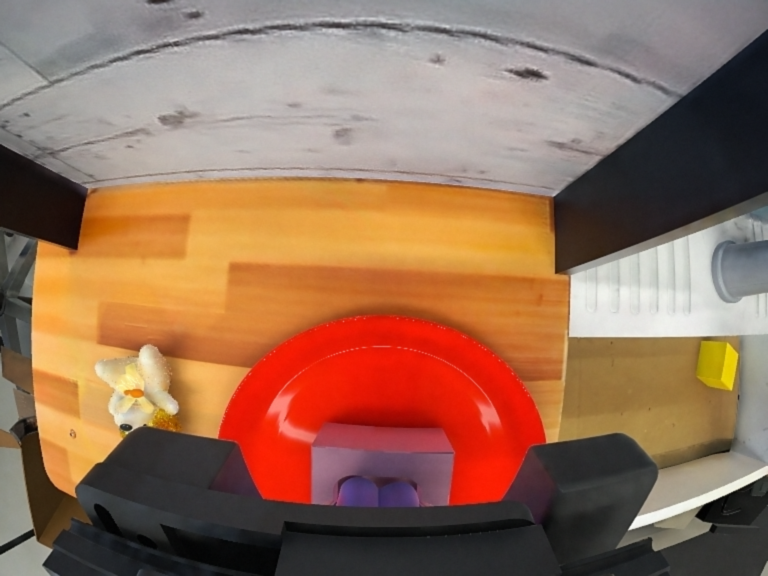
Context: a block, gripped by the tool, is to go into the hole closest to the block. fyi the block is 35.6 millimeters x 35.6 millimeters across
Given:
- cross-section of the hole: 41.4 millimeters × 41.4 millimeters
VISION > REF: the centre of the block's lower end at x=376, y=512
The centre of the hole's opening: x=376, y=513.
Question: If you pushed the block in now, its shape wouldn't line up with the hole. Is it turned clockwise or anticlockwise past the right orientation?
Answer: It's turned clockwise past it.
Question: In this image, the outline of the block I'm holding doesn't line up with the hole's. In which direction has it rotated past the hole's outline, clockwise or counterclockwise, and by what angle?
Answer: Clockwise, 5°.
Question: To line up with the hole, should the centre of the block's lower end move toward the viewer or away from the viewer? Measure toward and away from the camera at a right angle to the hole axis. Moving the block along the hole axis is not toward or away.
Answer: away
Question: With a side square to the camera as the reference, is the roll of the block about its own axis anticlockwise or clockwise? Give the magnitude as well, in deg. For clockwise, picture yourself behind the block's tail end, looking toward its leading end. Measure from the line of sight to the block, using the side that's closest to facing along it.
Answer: clockwise, 8°
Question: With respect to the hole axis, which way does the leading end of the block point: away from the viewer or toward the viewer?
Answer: away
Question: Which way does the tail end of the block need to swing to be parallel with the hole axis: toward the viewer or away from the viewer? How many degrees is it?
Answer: away, 6°
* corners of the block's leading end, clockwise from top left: x=342, y=473, x=420, y=483, x=407, y=547, x=333, y=538
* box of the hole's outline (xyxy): [332, 473, 423, 547]
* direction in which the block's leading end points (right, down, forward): [-0.02, 0.17, 0.99]
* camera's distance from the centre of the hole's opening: 18.2 cm
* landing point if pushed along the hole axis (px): x=376, y=509
